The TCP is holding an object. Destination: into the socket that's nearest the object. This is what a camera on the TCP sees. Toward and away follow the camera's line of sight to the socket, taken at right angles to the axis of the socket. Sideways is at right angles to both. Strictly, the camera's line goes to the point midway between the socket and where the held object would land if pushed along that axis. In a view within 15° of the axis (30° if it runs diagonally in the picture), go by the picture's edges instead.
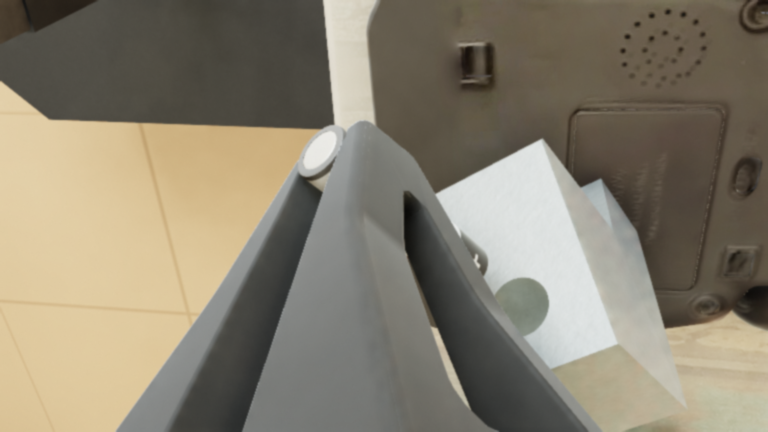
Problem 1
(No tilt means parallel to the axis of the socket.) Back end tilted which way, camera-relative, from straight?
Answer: Away from the camera.
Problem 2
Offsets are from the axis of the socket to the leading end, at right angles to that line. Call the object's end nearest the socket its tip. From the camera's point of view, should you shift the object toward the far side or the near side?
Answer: The near side
